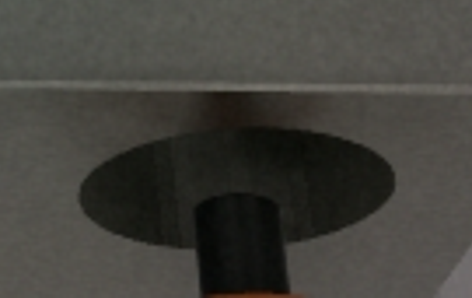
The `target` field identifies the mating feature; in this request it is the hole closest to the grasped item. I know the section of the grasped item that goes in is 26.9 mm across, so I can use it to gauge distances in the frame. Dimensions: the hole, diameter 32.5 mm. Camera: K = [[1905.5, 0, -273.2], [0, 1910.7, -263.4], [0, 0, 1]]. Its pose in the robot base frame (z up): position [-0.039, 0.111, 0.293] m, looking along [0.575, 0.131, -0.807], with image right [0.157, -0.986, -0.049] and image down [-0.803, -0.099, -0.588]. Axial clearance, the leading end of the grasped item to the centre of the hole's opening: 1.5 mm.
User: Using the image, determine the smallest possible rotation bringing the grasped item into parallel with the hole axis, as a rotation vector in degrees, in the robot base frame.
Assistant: [0, 3, 1]
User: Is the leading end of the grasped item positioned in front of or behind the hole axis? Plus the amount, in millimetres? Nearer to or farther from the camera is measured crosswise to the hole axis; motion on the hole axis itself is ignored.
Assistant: 0 mm
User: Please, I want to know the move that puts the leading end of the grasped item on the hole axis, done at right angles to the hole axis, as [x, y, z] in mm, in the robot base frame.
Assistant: [0.0, 0.0, -0.1]
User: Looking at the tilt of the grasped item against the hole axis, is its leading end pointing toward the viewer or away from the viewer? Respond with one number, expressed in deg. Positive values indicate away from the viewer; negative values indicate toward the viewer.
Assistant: -2
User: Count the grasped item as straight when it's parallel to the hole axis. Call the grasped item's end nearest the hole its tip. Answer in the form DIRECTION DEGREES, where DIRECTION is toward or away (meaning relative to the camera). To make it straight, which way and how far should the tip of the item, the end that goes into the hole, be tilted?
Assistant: away 2
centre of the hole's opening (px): [234, 192]
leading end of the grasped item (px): [236, 205]
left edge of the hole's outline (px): [79, 203]
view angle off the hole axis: 68°
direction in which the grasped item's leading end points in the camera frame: [0.05, -0.83, 0.55]
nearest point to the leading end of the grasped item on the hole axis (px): [236, 206]
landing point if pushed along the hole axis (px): [234, 192]
